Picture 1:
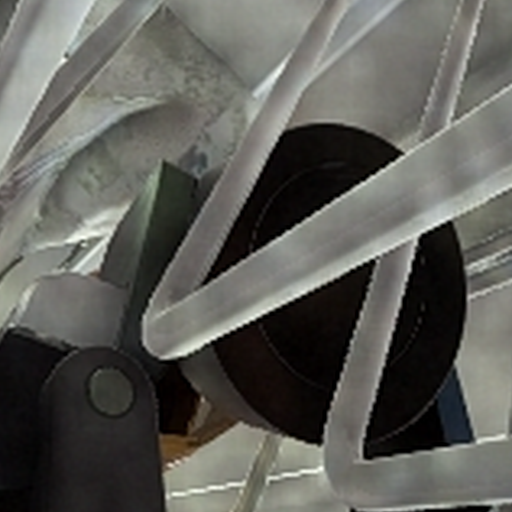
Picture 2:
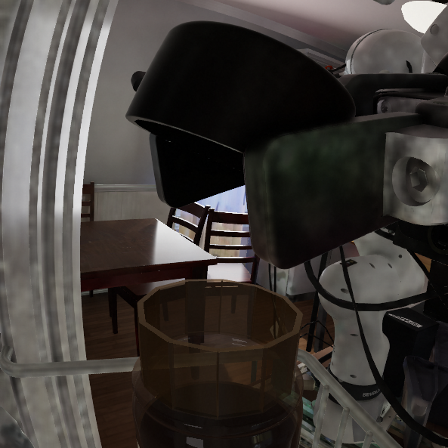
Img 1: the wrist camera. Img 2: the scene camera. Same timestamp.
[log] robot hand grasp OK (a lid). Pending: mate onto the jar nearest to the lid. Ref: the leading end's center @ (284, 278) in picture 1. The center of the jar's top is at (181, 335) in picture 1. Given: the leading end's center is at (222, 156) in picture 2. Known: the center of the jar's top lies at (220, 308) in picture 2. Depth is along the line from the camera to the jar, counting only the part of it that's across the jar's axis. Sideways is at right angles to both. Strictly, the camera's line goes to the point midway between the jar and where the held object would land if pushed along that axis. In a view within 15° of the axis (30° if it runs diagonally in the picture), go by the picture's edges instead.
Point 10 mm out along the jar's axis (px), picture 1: (204, 321)
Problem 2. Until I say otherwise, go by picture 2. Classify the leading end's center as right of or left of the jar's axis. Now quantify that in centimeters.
Left, 0.3 cm
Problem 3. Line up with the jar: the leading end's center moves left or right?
Right
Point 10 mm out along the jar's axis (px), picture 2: (224, 265)
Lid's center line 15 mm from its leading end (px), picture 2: (252, 91)
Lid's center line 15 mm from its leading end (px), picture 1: (332, 274)
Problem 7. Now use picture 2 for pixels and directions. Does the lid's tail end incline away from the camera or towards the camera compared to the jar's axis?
Away
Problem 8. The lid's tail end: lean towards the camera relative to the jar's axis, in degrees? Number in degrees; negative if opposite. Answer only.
-8
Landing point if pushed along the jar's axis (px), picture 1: (196, 329)
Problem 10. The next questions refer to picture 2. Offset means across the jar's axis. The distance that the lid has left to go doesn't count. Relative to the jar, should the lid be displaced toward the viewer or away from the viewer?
Toward the viewer
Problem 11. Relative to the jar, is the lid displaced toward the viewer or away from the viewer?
Away from the viewer
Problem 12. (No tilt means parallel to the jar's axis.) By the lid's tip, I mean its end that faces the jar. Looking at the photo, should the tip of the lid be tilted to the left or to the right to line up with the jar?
To the right.
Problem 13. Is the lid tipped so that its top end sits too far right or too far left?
right
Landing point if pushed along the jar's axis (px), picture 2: (206, 304)
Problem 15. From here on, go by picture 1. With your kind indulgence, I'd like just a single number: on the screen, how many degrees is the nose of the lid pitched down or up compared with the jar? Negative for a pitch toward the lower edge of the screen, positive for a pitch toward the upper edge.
+11°
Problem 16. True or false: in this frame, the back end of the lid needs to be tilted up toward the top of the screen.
True
